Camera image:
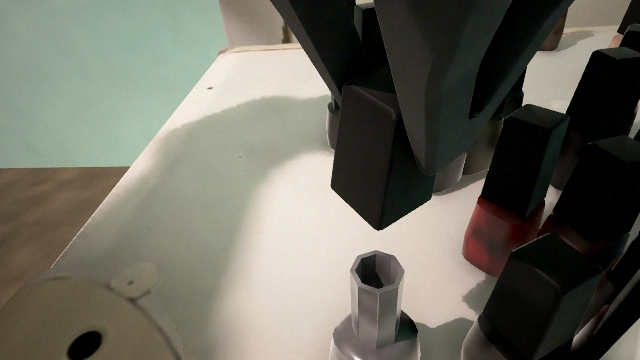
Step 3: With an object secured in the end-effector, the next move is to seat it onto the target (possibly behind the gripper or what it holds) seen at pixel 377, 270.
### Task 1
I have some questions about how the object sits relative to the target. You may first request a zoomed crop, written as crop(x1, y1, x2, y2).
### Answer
crop(250, 10, 600, 360)
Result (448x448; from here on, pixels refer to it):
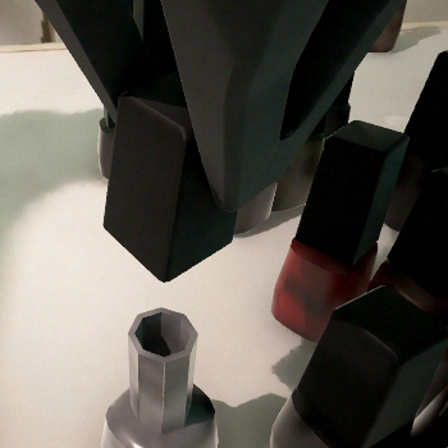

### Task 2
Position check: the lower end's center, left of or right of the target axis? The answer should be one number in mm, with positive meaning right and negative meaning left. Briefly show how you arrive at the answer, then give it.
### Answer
Lower end at (166, 232), target at (162, 333)
Gap along the axis ≈ 21.8 mm
Pushed straight on, it lands at (164, 304)
Its miss has a component of 0.9 px right
Scale that way ≈ 4.49 px/mm
Offset = 0.9 / 4.49 = 0.2 mm
Final answer: 0.2

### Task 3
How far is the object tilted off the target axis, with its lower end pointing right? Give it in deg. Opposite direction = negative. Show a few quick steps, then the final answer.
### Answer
Lower end at (166, 232)
20 mm back along its center line: (179, 152)
If it were straight, that would be at (169, 145)
The difference has a component of 10.0 px right
At about 5.73 px/mm, that's 10.0 / 5.73 = 1.7 mm
Its top leans asin(1.7 / 20) = 5° that way, so its lower end points left
Final answer: -5

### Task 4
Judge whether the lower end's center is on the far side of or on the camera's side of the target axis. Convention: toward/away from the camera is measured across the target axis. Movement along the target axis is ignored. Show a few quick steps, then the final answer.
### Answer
Lower end at (166, 232), target at (162, 333)
Gap along the axis ≈ 21.8 mm
Pushed straight on, it lands at (164, 304)
Its miss has a component of 28.8 px away from the camera
Scale that way ≈ 3.43 px/mm
Offset = 28.8 / 3.43 = 8.4 mm
Final answer: Far side

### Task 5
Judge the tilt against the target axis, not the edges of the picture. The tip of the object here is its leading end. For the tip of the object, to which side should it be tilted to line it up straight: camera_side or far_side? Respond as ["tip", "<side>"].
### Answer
["tip", "camera_side"]

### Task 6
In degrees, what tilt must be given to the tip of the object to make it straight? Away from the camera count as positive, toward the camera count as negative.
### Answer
-6°

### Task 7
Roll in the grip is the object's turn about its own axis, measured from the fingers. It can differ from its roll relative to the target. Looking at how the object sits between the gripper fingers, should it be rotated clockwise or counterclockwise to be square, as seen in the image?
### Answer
Counterclockwise

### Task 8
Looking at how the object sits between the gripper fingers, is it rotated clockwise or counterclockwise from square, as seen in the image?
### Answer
Clockwise

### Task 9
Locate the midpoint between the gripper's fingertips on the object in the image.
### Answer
(202, 165)

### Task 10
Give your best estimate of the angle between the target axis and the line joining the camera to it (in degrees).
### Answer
39

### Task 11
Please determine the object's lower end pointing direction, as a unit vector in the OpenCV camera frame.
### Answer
[0.00, 0.72, 0.69]

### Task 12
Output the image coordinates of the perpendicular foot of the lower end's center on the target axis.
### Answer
(165, 259)
